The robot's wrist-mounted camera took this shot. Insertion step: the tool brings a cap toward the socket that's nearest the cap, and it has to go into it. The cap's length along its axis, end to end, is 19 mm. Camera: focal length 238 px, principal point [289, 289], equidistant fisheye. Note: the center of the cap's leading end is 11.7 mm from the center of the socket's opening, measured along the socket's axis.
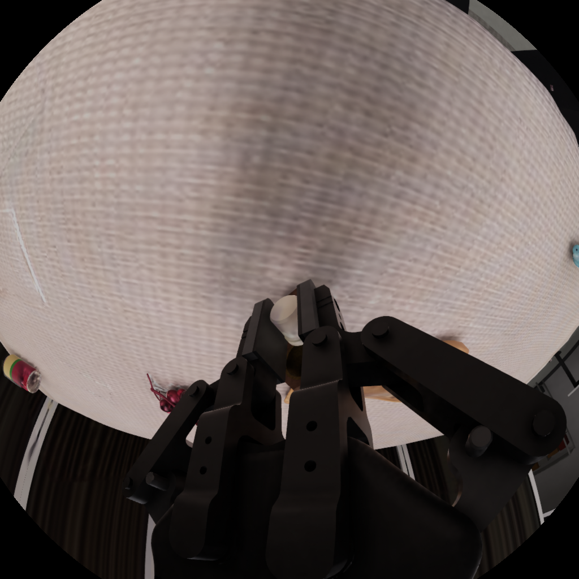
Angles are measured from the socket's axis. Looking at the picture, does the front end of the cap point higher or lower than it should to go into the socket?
lower
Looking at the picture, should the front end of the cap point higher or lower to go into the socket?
higher
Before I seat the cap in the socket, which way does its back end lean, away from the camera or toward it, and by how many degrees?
Toward the camera, by 7.3 degrees.
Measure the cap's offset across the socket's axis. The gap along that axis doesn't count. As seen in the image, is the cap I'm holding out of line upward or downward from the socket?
upward
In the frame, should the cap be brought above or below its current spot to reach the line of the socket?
Below
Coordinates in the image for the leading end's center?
[302, 331]
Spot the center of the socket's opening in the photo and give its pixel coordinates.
[301, 357]
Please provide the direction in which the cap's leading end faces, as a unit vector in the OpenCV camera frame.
[0.48, 0.69, 0.55]
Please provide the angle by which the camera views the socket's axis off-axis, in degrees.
48.9
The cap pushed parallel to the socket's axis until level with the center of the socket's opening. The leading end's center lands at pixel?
[316, 342]
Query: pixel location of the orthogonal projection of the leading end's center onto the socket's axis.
[287, 347]
